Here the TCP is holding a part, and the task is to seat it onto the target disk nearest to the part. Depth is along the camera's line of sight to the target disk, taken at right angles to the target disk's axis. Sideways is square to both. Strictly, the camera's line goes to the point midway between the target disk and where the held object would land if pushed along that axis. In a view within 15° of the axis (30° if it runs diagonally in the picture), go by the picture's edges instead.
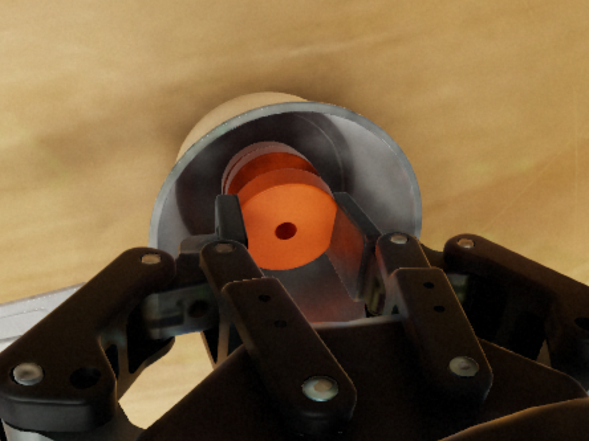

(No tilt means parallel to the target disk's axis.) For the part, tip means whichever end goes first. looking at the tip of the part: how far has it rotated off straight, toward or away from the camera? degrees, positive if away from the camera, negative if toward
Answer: -12°
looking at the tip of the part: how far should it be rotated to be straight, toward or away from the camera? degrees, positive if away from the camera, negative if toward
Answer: +12°
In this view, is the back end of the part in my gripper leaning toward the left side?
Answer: Yes
